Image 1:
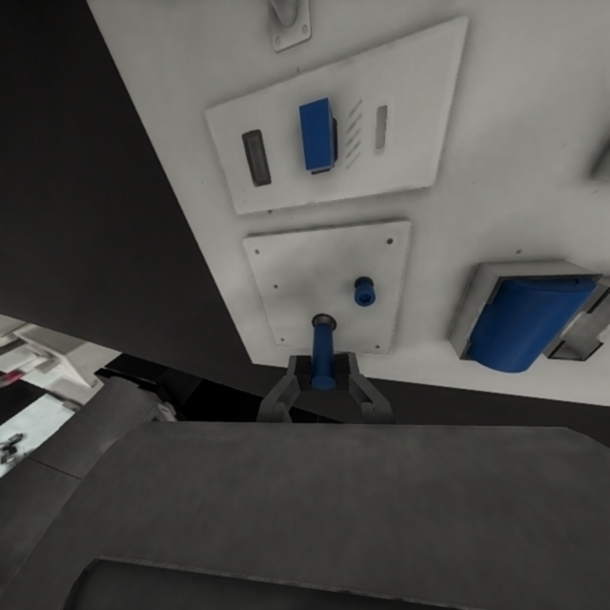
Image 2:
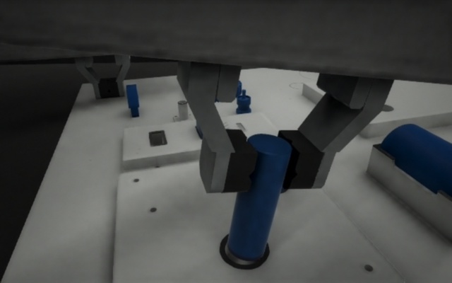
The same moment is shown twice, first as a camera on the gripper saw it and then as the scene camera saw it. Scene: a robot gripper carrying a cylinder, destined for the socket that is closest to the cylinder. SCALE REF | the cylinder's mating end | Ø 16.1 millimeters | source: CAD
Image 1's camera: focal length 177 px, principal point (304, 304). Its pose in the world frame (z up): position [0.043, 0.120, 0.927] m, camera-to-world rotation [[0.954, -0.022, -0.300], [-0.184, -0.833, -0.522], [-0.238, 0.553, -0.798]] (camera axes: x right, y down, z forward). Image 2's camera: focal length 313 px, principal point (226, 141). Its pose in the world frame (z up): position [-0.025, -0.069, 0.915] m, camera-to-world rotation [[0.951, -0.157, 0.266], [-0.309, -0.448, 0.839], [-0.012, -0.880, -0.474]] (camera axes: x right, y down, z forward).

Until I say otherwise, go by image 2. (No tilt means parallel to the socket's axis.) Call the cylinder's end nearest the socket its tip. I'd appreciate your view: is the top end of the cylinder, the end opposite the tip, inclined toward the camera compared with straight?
No

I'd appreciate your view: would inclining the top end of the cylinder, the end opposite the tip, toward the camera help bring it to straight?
Yes

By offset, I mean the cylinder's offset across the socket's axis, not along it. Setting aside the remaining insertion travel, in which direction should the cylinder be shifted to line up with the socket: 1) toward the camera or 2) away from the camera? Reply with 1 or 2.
2

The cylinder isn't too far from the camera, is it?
No, it isn't.
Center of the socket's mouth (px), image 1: (324, 323)
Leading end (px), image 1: (323, 329)
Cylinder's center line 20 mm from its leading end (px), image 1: (323, 347)
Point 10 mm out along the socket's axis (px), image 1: (322, 331)
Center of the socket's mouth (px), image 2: (244, 248)
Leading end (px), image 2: (245, 247)
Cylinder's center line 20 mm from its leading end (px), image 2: (254, 209)
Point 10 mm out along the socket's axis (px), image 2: (244, 231)
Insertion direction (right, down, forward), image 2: [0.01, 0.88, 0.47]
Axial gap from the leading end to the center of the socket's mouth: 4.3 mm
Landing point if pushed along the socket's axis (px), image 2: (245, 254)
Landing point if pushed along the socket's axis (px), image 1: (323, 326)
